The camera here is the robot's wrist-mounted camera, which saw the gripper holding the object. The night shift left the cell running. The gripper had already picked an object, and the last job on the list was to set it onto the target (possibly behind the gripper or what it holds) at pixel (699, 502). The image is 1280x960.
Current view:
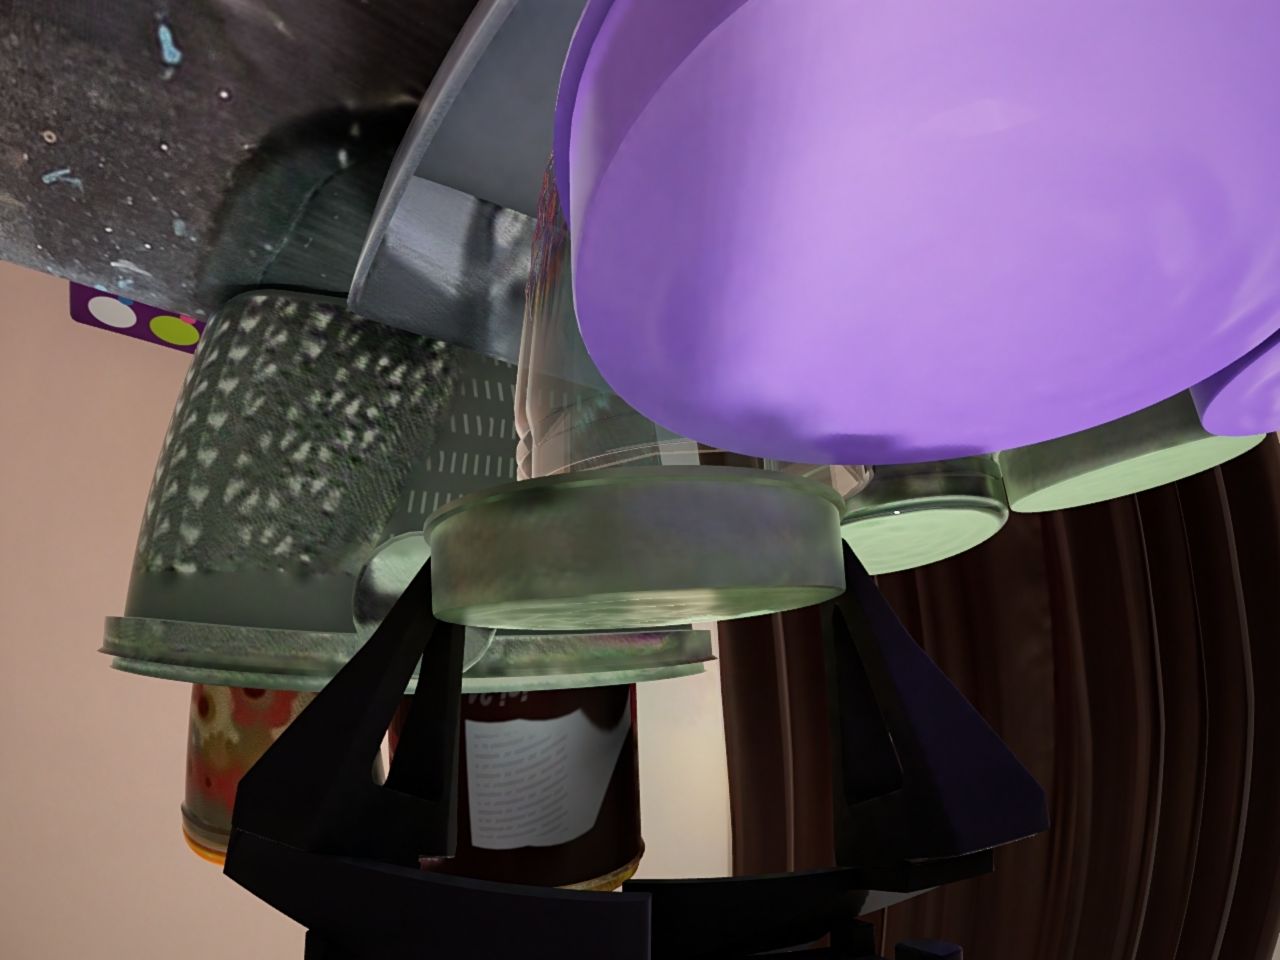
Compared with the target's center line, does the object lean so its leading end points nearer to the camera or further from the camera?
Further
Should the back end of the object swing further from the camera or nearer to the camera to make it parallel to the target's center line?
Further
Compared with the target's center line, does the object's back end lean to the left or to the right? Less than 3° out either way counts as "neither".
neither
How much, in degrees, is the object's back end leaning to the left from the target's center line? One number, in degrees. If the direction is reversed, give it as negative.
-1
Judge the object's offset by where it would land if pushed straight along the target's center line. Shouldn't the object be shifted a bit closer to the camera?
No
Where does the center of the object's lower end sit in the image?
(635, 535)
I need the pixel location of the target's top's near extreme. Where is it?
(710, 441)
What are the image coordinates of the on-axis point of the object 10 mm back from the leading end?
(637, 577)
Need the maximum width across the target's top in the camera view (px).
351
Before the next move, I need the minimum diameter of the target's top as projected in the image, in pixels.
90
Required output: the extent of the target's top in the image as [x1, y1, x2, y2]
[524, 441, 874, 535]
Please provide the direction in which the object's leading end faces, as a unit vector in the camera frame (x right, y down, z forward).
[-0.06, -0.95, 0.31]
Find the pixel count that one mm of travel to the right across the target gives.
3.9
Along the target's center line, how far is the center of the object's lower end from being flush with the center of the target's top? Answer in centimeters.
0.93 cm
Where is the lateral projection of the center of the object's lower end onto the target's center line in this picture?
(702, 538)
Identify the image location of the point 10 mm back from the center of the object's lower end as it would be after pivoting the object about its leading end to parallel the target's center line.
(636, 577)
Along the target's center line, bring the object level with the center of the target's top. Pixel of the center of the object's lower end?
(634, 497)
